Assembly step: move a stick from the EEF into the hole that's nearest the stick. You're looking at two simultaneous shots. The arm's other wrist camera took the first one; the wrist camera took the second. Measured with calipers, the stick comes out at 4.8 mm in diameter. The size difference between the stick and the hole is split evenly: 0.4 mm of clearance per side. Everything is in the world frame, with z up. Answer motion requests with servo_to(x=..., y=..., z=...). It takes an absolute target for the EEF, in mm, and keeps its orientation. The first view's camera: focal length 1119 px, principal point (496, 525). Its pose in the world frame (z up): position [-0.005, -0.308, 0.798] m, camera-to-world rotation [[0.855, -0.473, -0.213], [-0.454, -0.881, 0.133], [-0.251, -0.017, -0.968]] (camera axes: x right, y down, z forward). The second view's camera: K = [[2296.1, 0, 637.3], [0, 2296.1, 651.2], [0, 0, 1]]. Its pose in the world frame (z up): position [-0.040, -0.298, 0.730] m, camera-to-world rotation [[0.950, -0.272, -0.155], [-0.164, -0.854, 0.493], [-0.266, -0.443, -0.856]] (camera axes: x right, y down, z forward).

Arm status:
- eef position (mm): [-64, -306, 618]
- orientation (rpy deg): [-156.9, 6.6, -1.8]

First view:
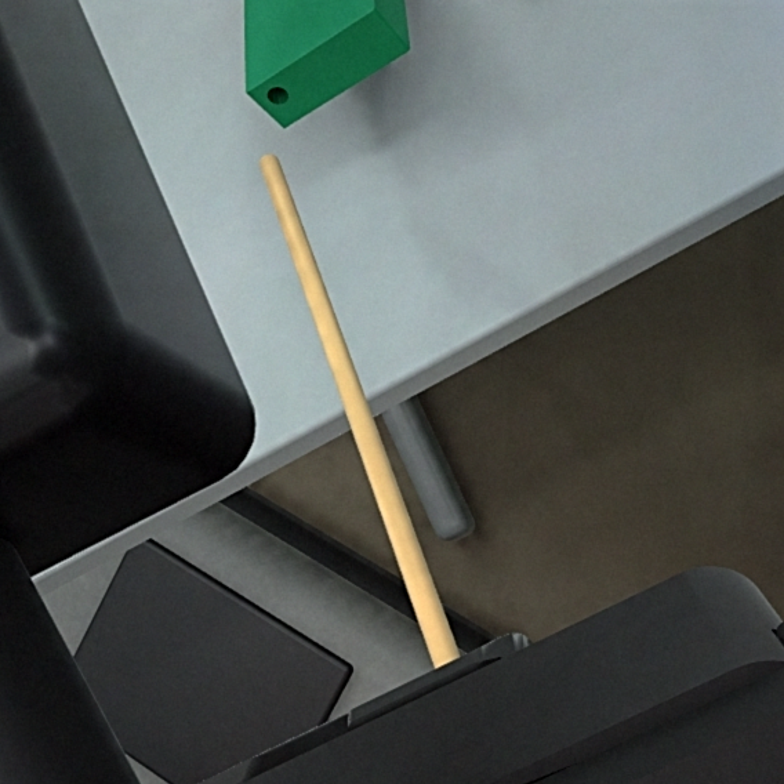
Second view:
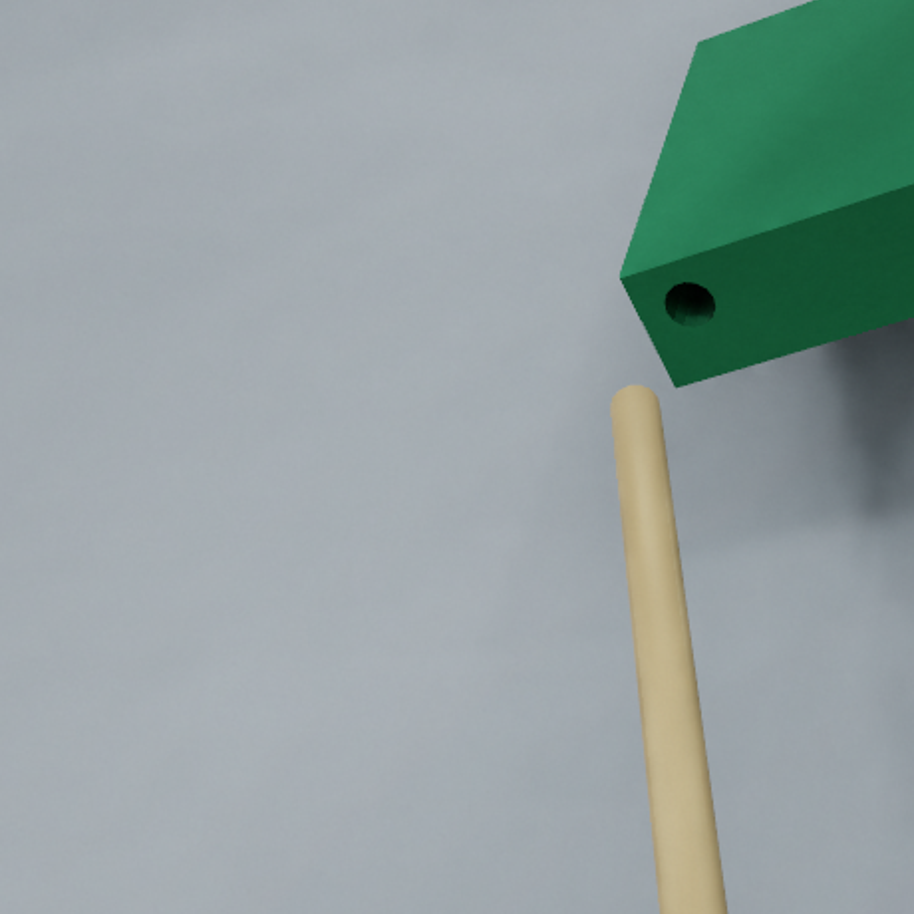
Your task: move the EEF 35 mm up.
servo_to(x=-64, y=-306, z=653)
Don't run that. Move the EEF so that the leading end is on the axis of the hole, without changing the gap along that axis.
servo_to(x=-66, y=-309, z=610)
